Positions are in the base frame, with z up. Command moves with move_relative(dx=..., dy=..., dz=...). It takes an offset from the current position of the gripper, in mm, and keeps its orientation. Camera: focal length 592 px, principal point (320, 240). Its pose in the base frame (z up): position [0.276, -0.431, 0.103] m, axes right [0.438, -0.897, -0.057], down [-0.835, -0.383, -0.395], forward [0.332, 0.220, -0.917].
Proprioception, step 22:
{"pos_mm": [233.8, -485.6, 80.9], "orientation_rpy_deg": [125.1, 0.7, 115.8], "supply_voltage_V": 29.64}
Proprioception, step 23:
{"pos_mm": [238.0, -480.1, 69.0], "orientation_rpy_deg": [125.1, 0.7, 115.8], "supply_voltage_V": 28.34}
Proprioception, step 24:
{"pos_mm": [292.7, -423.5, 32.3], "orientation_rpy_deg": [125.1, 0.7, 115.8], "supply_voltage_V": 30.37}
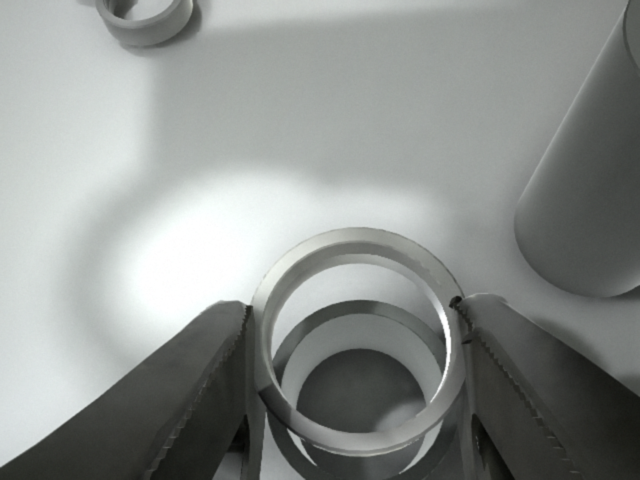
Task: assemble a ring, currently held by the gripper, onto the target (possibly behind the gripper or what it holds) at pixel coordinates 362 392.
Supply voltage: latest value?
30.37 V

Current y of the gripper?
-423.5 mm

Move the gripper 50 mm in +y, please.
move_relative(dx=0.0, dy=50.0, dz=0.0)

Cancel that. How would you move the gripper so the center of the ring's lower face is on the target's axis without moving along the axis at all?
move_relative(dx=-4.1, dy=-2.5, dz=0.0)
